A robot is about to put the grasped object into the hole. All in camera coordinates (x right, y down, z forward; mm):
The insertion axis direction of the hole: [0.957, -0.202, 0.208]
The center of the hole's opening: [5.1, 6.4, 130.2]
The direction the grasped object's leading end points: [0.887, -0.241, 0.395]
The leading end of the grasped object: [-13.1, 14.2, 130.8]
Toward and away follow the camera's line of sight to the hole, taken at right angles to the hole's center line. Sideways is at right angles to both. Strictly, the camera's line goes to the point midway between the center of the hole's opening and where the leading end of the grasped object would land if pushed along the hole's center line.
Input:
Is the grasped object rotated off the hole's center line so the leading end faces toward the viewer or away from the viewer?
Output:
away

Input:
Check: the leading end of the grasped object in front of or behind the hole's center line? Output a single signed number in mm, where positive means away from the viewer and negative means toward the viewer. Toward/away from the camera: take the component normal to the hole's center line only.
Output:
+4.9

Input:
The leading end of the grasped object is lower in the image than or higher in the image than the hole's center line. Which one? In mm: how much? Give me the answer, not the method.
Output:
lower, 3.6 mm

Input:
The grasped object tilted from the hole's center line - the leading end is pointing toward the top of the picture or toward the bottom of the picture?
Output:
up
